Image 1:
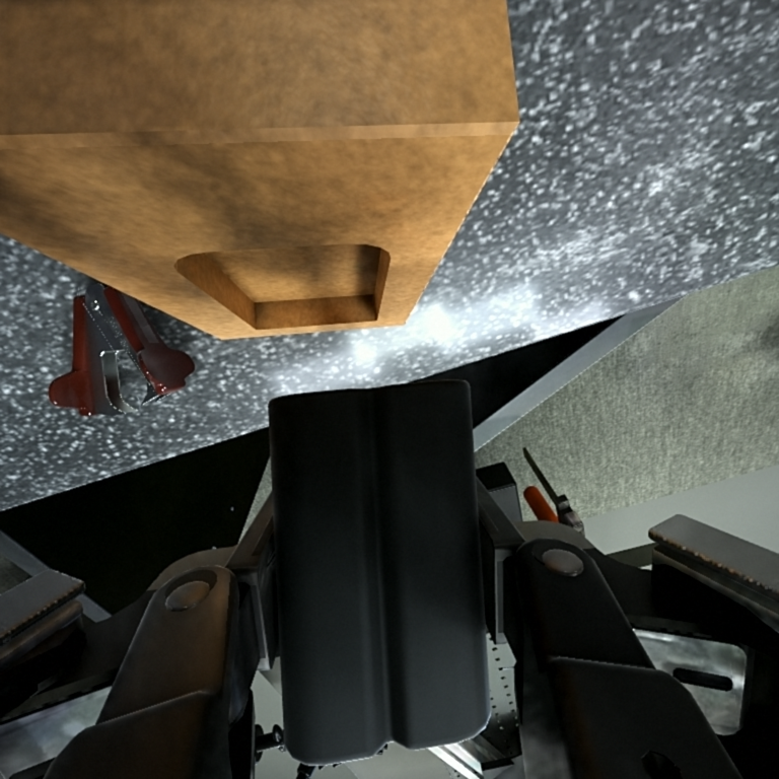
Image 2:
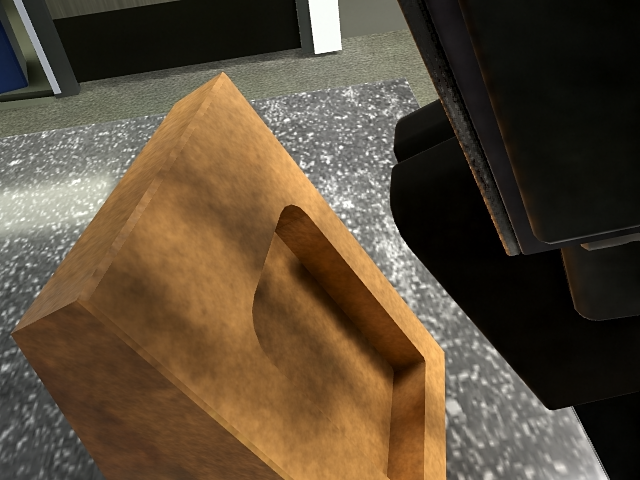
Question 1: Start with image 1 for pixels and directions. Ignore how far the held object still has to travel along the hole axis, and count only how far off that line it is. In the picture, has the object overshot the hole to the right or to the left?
It has overshot to the right.
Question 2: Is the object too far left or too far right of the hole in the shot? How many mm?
Right, 15.1 mm
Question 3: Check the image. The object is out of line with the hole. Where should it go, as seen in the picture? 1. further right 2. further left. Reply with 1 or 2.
2
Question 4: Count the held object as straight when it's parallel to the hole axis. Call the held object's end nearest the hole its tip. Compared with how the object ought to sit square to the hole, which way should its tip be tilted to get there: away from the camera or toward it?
Toward it
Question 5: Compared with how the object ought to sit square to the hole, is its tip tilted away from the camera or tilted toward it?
Away from the camera
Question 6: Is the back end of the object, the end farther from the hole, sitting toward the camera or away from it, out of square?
Toward the camera
